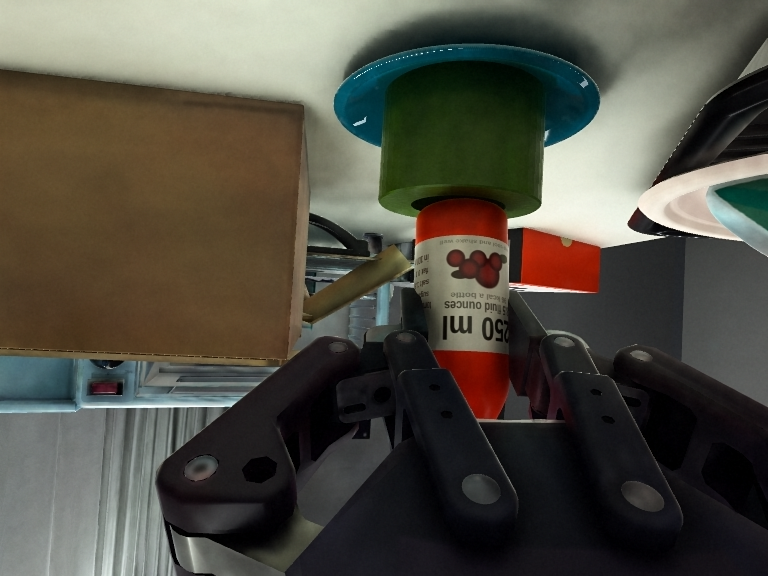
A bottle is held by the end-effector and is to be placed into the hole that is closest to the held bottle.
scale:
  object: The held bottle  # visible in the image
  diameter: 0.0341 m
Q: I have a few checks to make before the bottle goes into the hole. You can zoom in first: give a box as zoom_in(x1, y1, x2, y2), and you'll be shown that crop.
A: zoom_in(360, 160, 630, 430)
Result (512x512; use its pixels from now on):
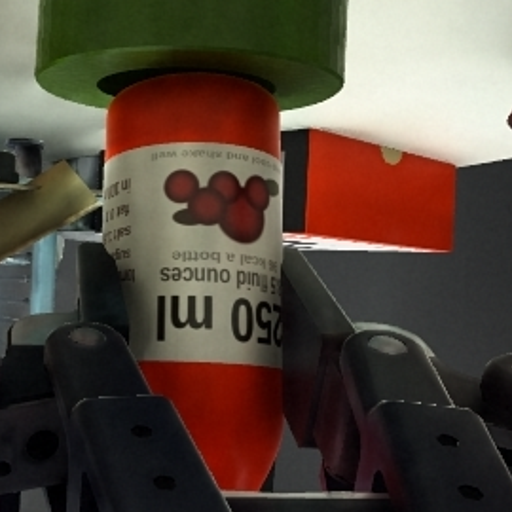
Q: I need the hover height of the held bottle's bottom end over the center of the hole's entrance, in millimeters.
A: 2.9 mm
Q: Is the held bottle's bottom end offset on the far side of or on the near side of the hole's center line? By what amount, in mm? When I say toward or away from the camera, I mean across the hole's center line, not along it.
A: near side, 3.5 mm
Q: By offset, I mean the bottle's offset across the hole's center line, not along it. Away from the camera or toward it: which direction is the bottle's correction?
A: Away from the camera.
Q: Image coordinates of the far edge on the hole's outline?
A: (184, 106)
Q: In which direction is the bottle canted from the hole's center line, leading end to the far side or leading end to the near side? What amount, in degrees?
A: far side, 9.6 degrees
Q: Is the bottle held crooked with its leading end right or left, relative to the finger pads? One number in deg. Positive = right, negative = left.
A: 0.9
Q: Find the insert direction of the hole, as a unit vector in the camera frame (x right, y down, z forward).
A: [0.06, -1.00, 0.03]
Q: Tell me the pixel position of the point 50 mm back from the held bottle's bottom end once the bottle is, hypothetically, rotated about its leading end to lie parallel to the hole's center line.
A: (178, 352)
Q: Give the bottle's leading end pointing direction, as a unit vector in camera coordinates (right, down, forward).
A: [0.04, -0.98, 0.20]
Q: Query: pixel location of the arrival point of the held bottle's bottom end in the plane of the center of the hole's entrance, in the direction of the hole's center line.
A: (192, 85)
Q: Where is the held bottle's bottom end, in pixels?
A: (192, 99)
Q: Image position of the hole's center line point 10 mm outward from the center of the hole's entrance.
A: (182, 137)
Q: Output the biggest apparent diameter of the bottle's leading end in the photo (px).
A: 162 px
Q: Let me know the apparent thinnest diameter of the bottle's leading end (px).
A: 59 px
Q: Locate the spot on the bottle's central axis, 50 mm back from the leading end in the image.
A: (189, 352)
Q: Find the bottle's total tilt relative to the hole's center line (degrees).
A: 9.8 degrees
